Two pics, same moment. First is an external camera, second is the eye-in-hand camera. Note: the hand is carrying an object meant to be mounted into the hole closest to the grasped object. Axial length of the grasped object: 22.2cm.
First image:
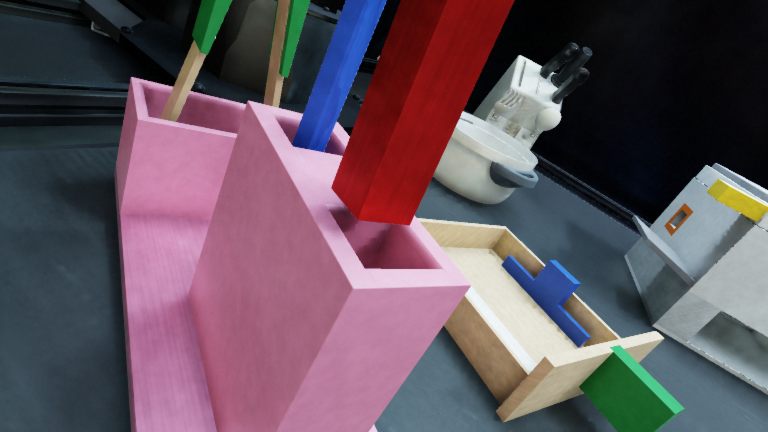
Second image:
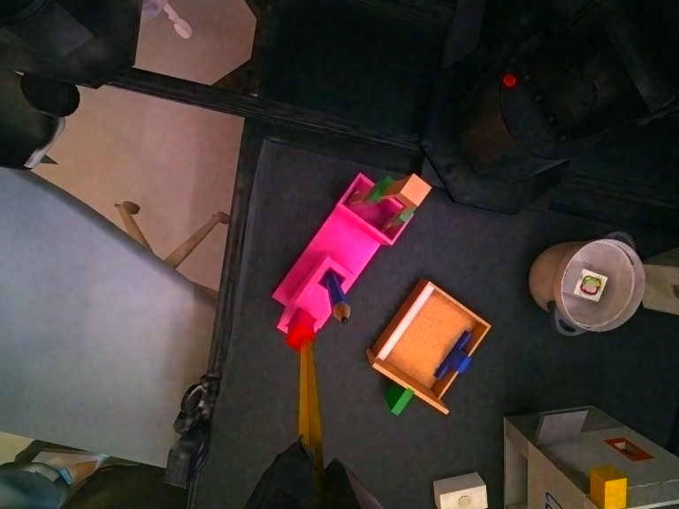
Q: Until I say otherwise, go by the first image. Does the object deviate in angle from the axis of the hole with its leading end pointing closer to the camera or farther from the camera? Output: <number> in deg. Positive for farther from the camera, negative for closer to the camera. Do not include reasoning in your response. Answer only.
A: -4.5
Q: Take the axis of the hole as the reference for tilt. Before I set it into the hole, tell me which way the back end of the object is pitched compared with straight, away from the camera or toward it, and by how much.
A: Away from the camera by 4.5°
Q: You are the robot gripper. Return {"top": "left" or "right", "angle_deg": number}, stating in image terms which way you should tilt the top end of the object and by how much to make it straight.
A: {"top": "right", "angle_deg": 3.9}
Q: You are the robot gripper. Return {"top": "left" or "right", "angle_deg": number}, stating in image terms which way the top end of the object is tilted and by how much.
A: {"top": "left", "angle_deg": 3.9}
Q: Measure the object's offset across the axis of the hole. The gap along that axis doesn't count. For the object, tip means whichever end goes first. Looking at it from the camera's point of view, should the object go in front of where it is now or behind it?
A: front
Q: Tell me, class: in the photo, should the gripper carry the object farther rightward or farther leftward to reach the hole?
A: It should carry it farther rightward.
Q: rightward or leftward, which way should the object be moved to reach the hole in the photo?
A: rightward
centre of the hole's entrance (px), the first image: (383, 236)
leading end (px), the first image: (369, 207)
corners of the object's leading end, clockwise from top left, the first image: (330, 188), (380, 195), (410, 226), (357, 221)
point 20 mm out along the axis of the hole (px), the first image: (422, 165)
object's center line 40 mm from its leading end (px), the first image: (440, 37)
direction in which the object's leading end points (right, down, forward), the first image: [-0.37, 0.85, 0.37]
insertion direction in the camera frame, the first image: [-0.42, 0.79, 0.44]
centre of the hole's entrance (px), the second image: (301, 322)
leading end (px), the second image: (301, 317)
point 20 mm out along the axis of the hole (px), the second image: (299, 330)
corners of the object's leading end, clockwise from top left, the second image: (299, 306), (312, 315), (302, 328), (289, 319)
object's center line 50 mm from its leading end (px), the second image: (300, 334)
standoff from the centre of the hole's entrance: 4.5 mm
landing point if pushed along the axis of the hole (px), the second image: (301, 316)
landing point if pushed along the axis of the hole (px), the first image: (362, 222)
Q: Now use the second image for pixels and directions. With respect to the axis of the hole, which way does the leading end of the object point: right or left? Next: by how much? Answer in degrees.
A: left, 2.5°
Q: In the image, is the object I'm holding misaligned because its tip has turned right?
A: No
